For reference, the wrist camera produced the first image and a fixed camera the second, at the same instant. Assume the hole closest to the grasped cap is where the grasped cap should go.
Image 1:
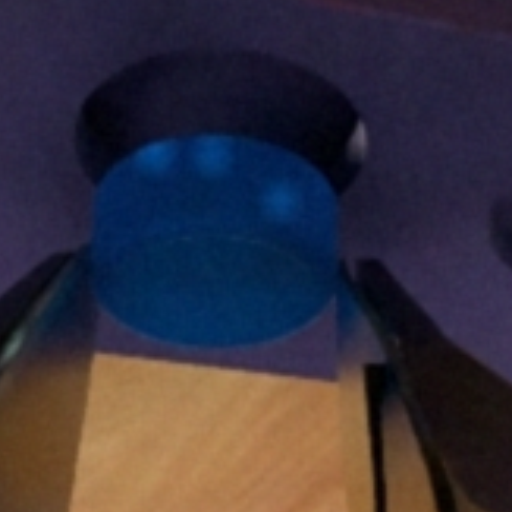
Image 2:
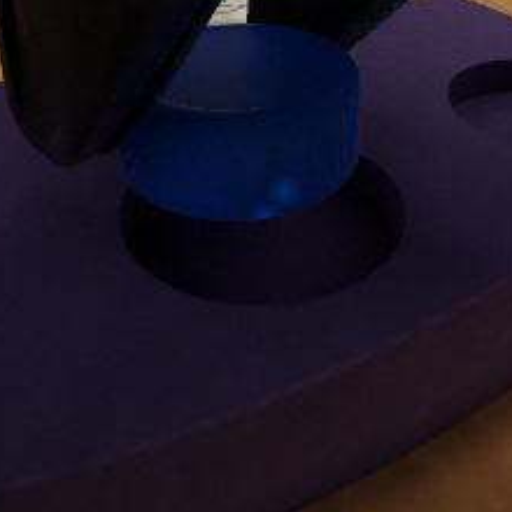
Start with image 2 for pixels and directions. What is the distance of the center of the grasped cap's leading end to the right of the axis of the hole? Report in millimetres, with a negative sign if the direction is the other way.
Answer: -2.8
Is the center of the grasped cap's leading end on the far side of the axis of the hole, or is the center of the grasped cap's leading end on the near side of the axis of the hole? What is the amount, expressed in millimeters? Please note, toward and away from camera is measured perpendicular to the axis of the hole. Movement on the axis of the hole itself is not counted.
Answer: 4.0 mm to the far side
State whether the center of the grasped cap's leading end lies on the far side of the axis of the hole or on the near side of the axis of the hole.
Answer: far side
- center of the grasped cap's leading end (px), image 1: (216, 211)
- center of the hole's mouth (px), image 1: (220, 150)
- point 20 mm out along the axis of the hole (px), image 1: (216, 286)
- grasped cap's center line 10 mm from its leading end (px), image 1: (214, 279)
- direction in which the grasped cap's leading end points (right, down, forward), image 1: [-0.02, -0.83, 0.56]
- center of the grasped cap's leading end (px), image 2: (238, 148)
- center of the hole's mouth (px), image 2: (262, 204)
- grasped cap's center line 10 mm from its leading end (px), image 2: (235, 77)
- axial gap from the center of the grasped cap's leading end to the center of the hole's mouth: 5.9 mm
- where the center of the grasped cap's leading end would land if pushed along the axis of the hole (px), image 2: (240, 187)
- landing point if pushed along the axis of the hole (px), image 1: (217, 174)
